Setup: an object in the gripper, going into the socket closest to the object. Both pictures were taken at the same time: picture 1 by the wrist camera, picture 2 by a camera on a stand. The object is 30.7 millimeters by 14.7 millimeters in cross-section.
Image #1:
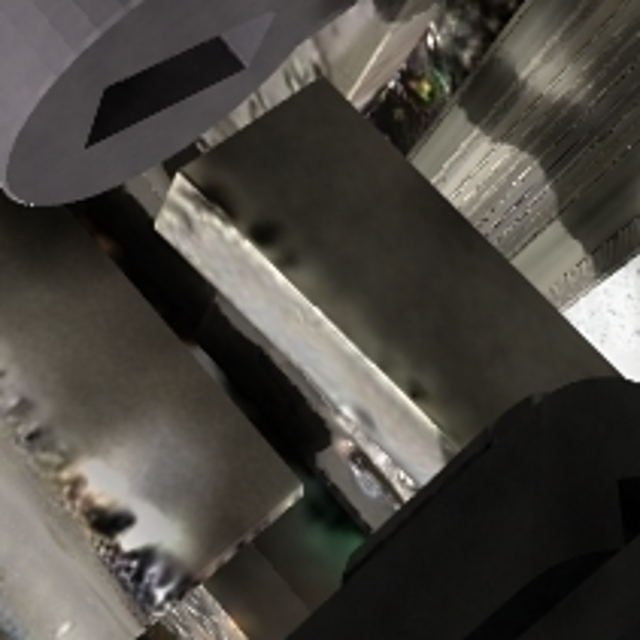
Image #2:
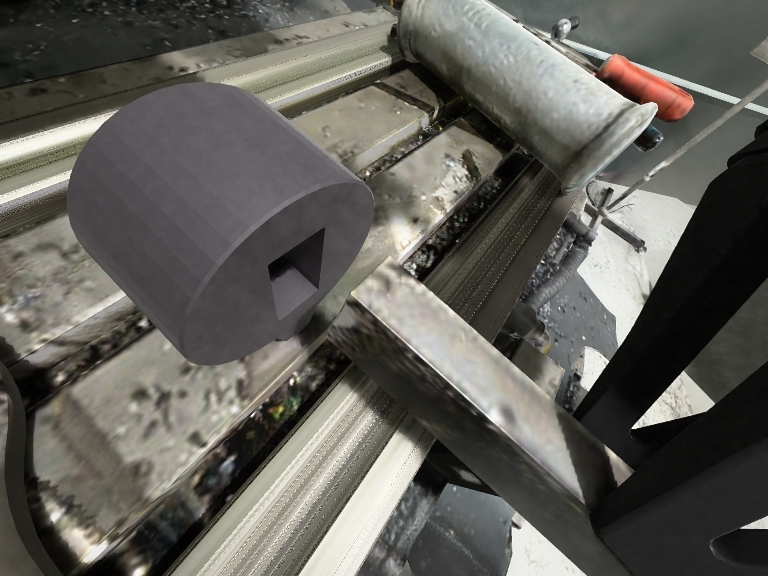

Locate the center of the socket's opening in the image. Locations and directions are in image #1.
[183, 76]
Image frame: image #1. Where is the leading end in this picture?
[239, 147]
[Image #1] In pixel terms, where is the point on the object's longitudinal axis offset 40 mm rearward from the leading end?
[435, 342]
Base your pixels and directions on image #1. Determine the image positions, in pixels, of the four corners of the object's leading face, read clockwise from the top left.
[175, 170], [323, 72], [291, 128], [151, 226]
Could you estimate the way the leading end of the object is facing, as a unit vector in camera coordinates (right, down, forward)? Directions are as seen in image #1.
[-0.71, -0.70, -0.04]
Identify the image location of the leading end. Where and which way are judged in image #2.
[353, 300]
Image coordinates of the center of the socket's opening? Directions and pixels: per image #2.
[298, 280]
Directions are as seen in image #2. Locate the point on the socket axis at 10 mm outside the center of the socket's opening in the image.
[325, 304]
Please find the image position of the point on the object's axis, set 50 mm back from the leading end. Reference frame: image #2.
[500, 432]
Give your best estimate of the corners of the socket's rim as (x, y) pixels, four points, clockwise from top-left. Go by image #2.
[267, 265], [325, 226], [318, 289], [278, 322]
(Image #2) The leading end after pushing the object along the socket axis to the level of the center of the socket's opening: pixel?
[313, 263]
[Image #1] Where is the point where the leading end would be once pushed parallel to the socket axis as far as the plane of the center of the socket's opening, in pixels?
[172, 67]
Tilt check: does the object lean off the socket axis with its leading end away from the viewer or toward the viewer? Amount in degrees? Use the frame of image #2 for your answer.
Toward, 5.7°
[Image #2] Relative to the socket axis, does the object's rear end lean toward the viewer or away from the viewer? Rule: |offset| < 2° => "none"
Away
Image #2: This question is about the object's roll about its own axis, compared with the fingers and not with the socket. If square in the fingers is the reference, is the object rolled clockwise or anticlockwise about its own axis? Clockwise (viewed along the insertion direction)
Anticlockwise
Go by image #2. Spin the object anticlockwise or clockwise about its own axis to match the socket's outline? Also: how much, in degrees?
Anticlockwise, 2.2°
